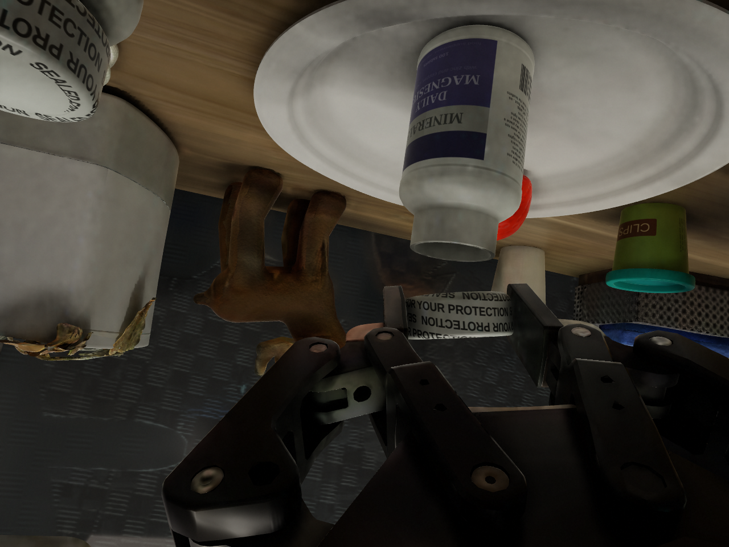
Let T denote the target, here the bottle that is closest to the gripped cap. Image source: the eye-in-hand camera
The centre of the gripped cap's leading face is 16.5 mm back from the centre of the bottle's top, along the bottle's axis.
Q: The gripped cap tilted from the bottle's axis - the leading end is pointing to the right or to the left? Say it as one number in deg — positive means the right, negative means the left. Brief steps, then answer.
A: Leading end at [454, 296]
10 mm back along its center line: [456, 323]
If it were straight, that would be at [451, 322]
The difference has a component of 5.1 px to the right
At about 2.75 px/mm, that's 5.1 / 2.75 = 1.9 mm
Its tail end leans asin(1.9 / 10) = 11° that way, so its leading end points to the left
So: -11
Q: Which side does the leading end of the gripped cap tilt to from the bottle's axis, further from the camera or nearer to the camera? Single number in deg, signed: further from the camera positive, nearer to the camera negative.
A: -2
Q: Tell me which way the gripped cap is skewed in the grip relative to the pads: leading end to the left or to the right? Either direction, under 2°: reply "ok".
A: ok
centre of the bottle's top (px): [451, 252]
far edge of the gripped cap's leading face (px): [453, 300]
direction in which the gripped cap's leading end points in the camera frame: [-0.04, -0.99, 0.14]
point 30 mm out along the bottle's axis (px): [441, 330]
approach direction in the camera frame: [0.15, -0.98, 0.15]
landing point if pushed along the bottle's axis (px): [460, 253]
